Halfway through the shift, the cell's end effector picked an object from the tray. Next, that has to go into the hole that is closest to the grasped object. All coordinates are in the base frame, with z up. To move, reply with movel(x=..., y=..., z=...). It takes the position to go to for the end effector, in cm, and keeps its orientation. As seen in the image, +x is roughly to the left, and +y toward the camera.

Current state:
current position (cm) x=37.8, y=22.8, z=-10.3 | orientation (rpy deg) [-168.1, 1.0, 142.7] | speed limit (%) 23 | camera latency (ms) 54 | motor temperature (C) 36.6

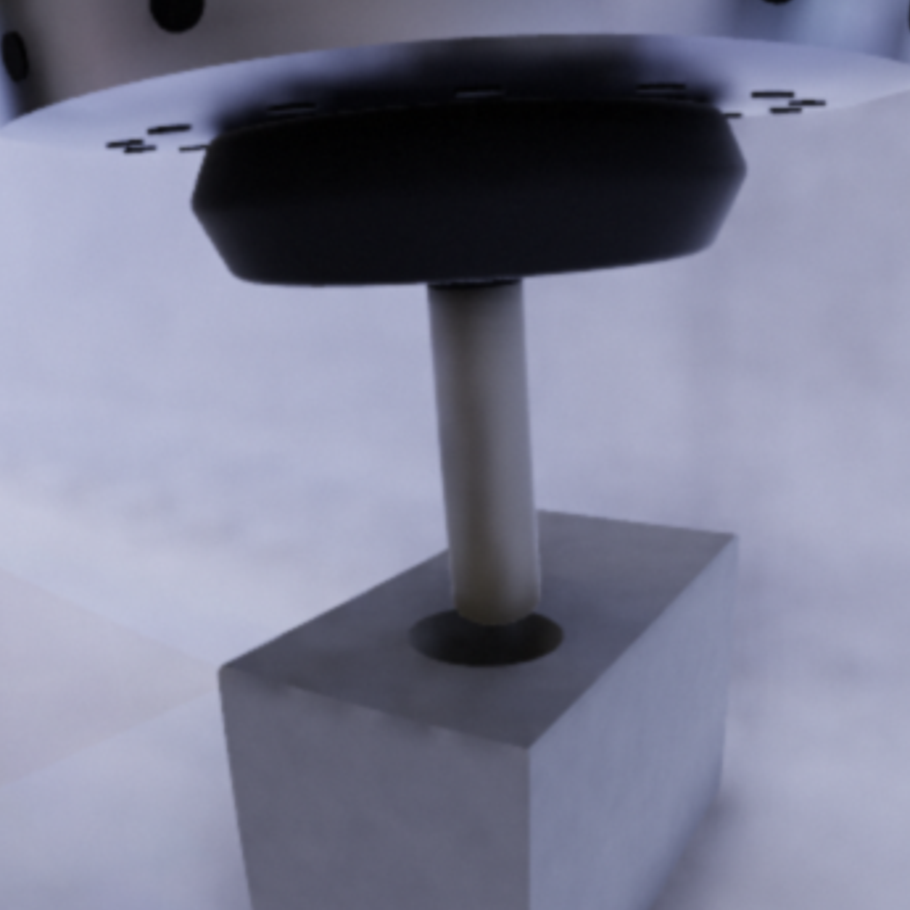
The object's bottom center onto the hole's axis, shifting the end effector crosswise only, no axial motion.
movel(x=37.9, y=23.0, z=-10.3)
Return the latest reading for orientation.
[-168.1, 1.0, 142.7]
